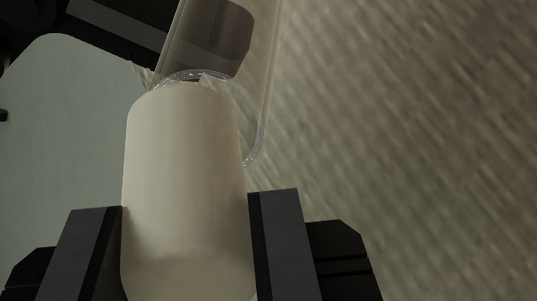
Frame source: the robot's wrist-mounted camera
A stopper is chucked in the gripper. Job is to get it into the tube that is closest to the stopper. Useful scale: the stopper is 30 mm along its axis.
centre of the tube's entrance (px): (201, 128)
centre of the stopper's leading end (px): (181, 115)
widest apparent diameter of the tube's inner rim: 112 px
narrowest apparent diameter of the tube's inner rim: 93 px
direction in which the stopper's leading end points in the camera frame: [-0.02, -0.81, 0.59]
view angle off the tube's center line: 34°
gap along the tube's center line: 4.0 mm
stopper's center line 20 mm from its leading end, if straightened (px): (157, 193)
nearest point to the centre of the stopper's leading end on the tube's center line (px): (197, 142)
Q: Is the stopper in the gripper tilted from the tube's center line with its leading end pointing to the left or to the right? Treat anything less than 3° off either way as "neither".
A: left
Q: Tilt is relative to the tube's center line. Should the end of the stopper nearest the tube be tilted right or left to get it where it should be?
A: right
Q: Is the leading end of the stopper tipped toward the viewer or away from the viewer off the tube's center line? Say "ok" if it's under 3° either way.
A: toward
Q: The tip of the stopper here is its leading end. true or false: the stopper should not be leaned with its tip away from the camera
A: false
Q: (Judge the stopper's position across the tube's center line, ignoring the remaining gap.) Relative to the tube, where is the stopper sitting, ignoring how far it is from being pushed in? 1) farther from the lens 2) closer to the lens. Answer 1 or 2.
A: 2
